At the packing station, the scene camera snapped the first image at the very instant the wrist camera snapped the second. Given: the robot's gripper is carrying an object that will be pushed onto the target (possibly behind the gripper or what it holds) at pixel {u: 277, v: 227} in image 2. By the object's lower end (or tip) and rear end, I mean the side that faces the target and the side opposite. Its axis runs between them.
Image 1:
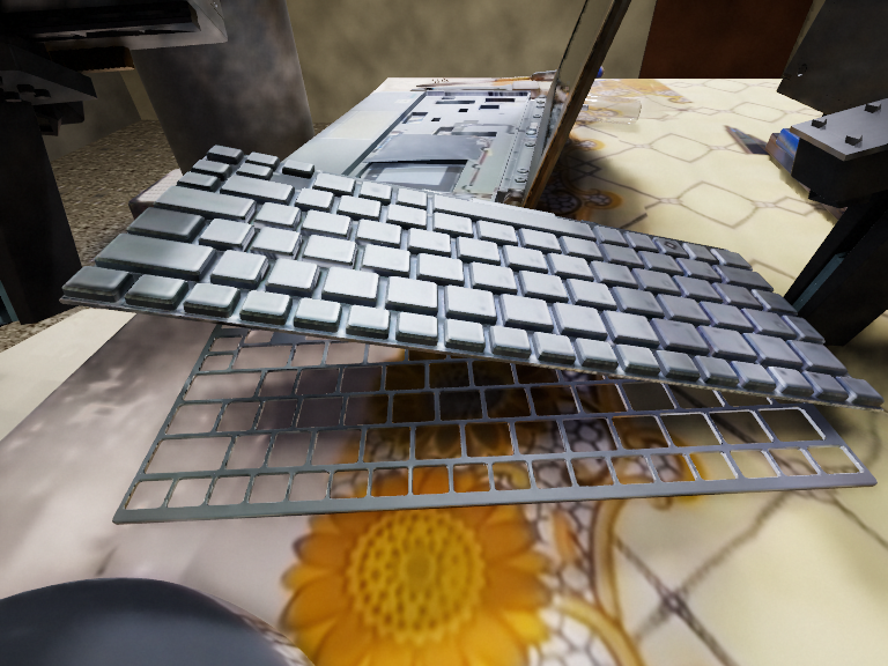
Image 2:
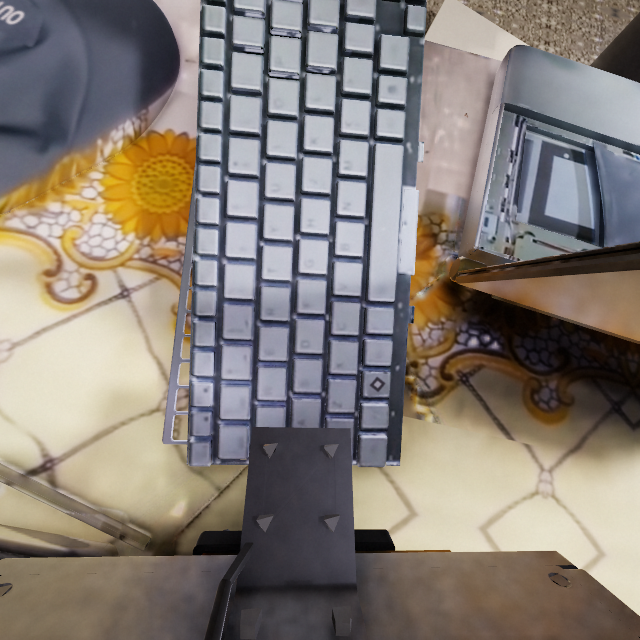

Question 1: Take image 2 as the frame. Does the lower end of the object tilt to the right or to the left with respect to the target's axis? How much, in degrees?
Right, 1°
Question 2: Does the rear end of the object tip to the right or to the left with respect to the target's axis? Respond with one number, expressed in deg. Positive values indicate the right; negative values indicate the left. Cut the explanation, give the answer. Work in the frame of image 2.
-1
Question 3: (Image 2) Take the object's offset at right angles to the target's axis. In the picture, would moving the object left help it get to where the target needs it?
Yes
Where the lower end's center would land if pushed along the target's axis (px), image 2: [306, 247]
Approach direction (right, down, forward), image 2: [-0.08, 0.20, 0.98]
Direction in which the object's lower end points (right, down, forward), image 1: [-0.21, 0.73, 0.65]
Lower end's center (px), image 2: [310, 206]
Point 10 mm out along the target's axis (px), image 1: [481, 363]
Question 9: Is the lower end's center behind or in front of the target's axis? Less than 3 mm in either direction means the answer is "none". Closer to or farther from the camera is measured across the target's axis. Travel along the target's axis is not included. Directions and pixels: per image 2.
In front
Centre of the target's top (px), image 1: [480, 380]
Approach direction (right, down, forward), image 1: [0.03, 0.74, 0.67]
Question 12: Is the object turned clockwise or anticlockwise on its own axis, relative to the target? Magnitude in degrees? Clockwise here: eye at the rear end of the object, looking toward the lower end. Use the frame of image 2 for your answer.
0°
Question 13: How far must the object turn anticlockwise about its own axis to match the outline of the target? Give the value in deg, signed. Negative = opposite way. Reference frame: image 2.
0
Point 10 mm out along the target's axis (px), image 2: [277, 219]
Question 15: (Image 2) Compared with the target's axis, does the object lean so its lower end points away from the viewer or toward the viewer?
Away
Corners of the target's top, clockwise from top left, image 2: [207, 55], [362, 70], [367, 446], [160, 445]
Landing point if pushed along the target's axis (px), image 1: [503, 348]
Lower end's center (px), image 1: [509, 266]
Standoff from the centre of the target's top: 44.7 mm
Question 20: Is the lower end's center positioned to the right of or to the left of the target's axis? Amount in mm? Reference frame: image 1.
Right, 9.0 mm
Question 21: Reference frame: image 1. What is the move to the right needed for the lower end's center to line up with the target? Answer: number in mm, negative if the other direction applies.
-9.0
